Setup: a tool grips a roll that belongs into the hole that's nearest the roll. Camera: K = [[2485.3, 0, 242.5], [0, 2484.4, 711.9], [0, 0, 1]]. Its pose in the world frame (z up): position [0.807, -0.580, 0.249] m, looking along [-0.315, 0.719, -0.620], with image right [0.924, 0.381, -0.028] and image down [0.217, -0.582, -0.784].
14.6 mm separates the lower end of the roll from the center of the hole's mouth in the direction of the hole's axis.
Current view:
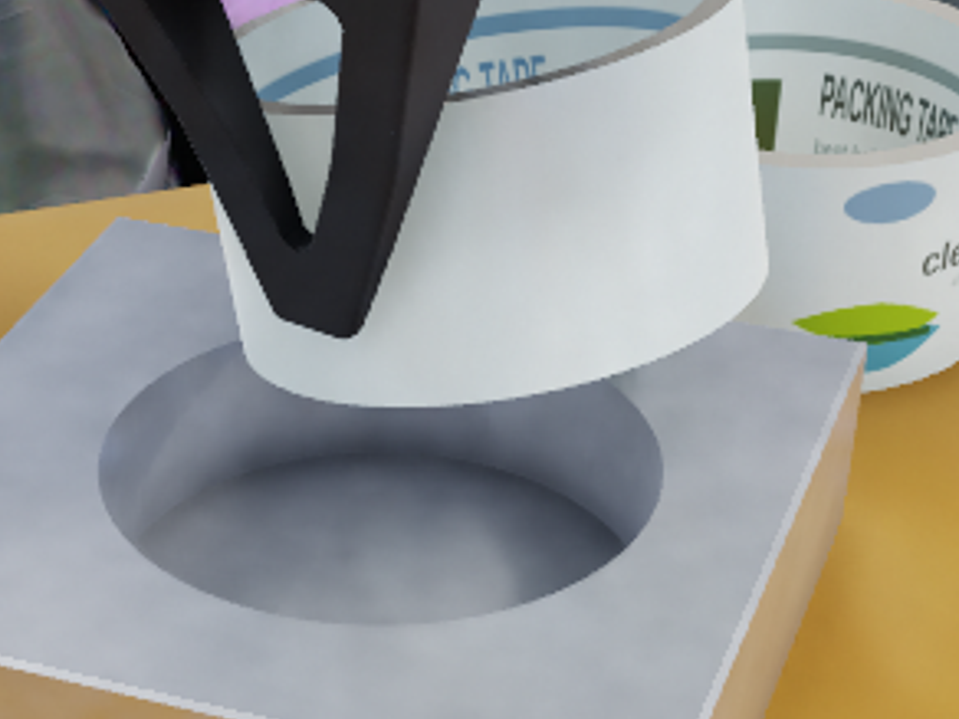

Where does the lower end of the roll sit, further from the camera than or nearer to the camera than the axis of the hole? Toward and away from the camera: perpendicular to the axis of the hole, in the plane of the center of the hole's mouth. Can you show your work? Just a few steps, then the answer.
Leading end at [501, 297], hole at [378, 458]
Gap along the axis ≈ 14.6 mm
Pushed straight in, it lands at [497, 375]
Its miss has a component of 85.4 px further from the camera
Scale that way ≈ 3.26 px/mm
Offset = 85.4 / 3.26 = 26.2 mm
=> further

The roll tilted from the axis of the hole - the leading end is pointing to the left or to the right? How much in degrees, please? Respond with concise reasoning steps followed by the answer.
Leading end at [501, 297]
30 mm back along its center line: [473, 117]
If it were straight, that would be at [508, 125]
The difference has a component of 34.3 px to the left
At about 6.46 px/mm, that's 34.3 / 6.46 = 5.3 mm
Its tail end leans asin(5.3 / 30) = 10° that way, so its leading end points to the right
=> 10° right

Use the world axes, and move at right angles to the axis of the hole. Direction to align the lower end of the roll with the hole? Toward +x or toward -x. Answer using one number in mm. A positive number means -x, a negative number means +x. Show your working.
Move to the right ≈ -18.8 mm, along [0.95, 0.31, 0.00]
Move further from the camera ≈ -26.2 mm, along [-0.31, 0.95, 0.00]
x: -18.8 × 0.95 + -26.2 × -0.31 = -9.7 mm
=> 9.7

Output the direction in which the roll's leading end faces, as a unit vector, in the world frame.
[0.21, -0.08, -0.97]

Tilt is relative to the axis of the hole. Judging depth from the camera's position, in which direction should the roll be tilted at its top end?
Toward the camera's position

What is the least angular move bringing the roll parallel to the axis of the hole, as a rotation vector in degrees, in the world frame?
[5, 12, 0]

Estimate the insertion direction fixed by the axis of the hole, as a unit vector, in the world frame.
[0.00, 0.00, -1.00]
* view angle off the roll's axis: 70°
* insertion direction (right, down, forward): [0.03, 0.78, 0.62]
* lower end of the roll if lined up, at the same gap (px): [379, 379]
